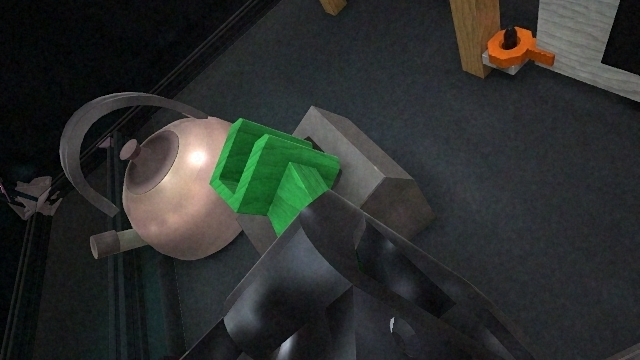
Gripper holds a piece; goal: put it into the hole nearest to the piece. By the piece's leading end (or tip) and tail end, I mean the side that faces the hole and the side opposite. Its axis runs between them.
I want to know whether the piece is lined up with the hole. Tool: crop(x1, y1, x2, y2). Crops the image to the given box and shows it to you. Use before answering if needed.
crop(230, 100, 430, 300)
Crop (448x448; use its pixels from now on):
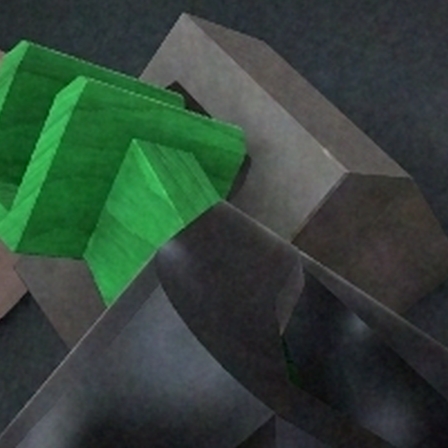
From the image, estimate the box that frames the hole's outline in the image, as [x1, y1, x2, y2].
[88, 74, 258, 288]
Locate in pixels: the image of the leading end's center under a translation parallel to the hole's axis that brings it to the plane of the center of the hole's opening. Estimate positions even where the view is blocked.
(197, 179)
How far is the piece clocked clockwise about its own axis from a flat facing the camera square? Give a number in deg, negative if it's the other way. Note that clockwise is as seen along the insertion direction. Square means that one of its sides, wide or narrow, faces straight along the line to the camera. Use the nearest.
16
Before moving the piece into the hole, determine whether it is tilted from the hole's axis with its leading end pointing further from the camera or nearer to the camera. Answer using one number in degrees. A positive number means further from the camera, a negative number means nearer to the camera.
-8
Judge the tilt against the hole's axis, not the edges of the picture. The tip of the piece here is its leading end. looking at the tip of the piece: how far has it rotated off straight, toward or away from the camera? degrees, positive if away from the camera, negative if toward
-8°
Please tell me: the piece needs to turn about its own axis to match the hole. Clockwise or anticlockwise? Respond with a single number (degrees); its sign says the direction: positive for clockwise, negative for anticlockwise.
16
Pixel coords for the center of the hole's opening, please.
(166, 181)
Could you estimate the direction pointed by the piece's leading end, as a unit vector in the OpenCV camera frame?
[0.67, 0.16, 0.72]
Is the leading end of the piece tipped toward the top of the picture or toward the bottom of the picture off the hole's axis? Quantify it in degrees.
Down, 7°
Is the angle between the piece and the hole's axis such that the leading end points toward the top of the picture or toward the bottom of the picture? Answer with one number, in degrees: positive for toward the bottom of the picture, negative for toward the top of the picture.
7
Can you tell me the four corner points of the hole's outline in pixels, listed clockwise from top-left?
(171, 74), (258, 165), (162, 288), (88, 194)
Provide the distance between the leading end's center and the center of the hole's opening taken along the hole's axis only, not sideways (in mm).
4 mm
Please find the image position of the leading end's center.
(185, 179)
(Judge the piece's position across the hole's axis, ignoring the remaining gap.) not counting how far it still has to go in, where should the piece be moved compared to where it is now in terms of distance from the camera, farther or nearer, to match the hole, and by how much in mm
farther, 8 mm
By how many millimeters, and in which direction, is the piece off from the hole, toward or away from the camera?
8 mm toward the camera
